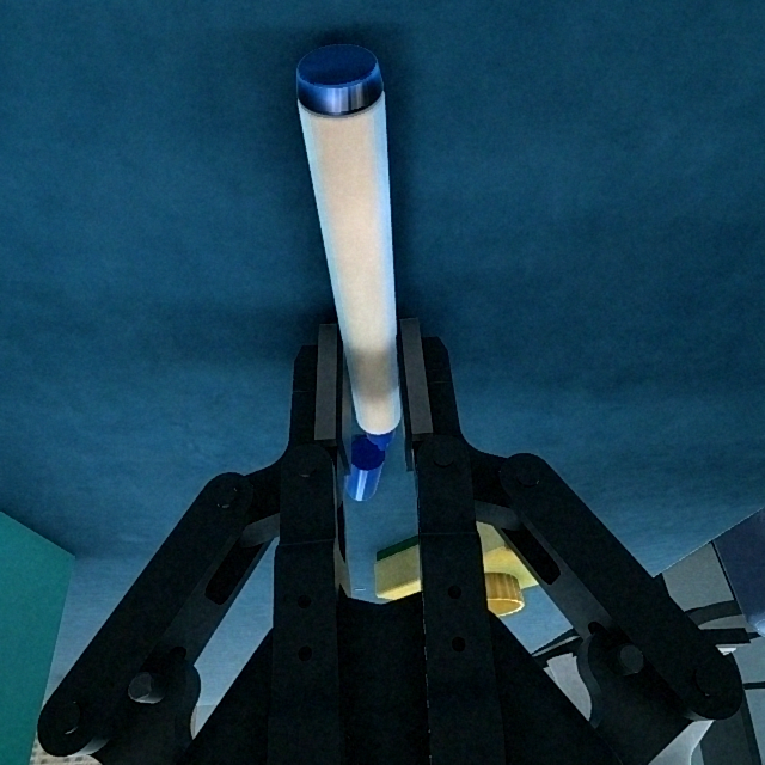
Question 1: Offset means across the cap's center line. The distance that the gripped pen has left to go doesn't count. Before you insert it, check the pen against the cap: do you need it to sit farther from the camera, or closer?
Closer
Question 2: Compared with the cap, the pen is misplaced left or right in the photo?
Right
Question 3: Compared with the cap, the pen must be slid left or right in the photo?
Left
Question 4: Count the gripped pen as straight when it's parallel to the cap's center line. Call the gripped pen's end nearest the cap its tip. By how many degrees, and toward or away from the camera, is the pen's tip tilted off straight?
3 degrees, away from the camera.
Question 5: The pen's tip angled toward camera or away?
away
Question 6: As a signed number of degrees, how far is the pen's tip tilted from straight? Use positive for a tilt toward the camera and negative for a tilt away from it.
-3°
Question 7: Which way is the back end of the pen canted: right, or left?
It's canted left.
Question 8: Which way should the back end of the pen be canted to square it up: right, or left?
It should be canted right.
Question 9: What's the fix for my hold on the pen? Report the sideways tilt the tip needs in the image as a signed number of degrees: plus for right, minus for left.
-9°
